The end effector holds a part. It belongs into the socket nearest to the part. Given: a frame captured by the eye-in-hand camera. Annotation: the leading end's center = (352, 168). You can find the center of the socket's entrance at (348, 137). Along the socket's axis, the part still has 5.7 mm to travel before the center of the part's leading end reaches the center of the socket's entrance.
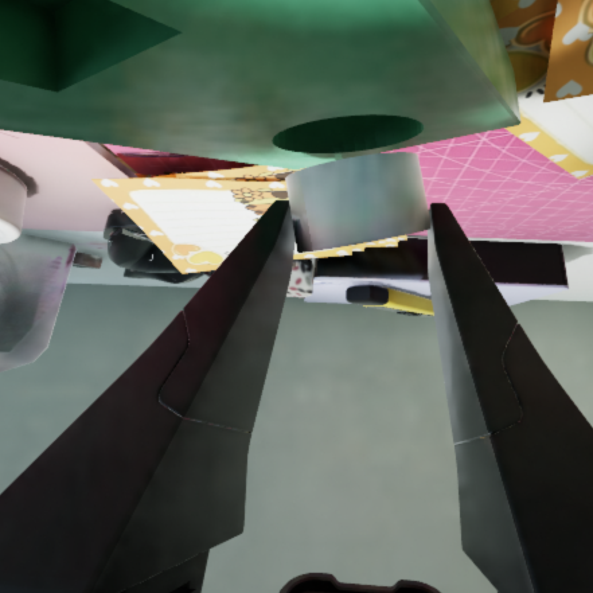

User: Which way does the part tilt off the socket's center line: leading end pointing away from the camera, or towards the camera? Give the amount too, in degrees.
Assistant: towards, 0.9°
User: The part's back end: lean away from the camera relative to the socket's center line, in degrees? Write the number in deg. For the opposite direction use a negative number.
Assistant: +0.9
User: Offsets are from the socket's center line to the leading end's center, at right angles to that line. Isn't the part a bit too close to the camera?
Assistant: No
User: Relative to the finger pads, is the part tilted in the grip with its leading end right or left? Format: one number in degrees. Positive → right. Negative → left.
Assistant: -11.5
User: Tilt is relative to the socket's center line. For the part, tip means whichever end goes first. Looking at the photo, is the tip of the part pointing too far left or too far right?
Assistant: It's pointing too far left.
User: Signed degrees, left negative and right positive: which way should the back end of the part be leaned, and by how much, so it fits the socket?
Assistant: -4.4°
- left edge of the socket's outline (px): (273, 144)
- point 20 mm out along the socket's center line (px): (357, 222)
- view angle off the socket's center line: 76.7°
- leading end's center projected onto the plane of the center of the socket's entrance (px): (350, 146)
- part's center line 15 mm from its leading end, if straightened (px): (358, 226)
